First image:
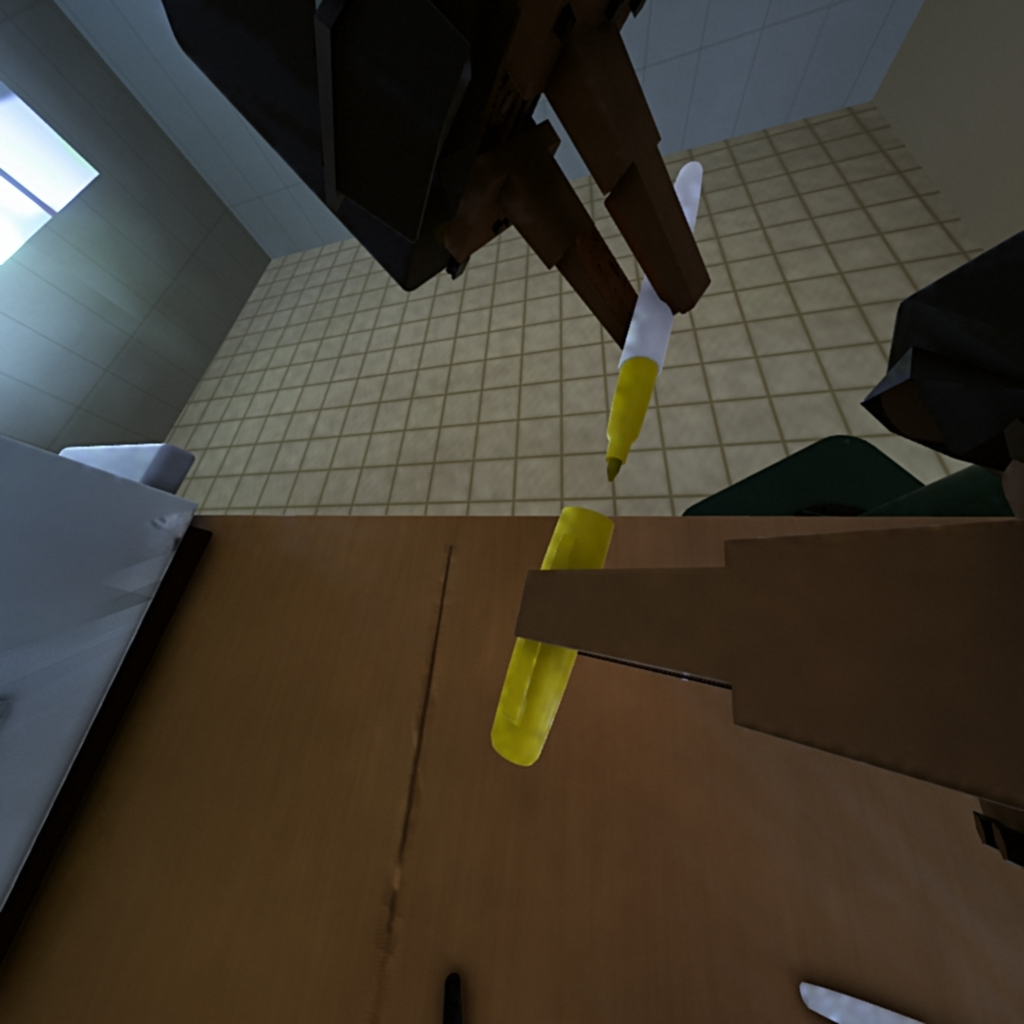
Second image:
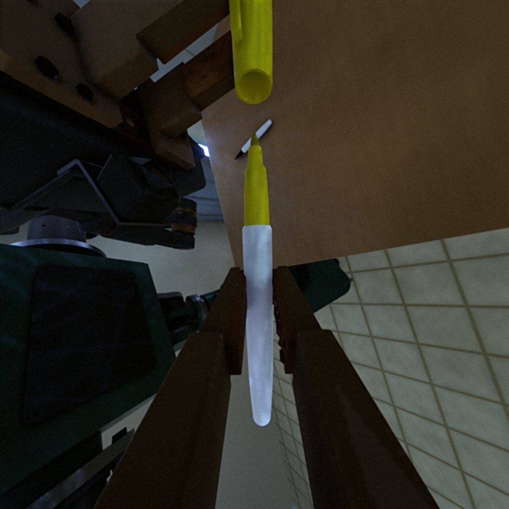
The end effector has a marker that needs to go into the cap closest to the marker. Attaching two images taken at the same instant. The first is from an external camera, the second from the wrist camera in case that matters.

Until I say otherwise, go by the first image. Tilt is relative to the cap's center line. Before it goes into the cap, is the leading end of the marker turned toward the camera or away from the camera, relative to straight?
away
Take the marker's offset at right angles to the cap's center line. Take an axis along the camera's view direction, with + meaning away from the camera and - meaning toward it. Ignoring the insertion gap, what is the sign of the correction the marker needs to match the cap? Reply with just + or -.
-
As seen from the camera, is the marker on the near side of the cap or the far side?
far
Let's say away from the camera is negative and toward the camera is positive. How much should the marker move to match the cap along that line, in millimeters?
+1.9 mm
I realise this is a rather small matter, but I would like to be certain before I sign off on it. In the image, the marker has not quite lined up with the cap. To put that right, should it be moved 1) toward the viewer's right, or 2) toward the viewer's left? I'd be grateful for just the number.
2
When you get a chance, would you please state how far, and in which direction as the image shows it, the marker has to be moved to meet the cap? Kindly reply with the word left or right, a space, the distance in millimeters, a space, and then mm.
left 2.6 mm
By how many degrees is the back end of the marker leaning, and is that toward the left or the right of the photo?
2°, toward the left.
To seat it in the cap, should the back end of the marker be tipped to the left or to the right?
right
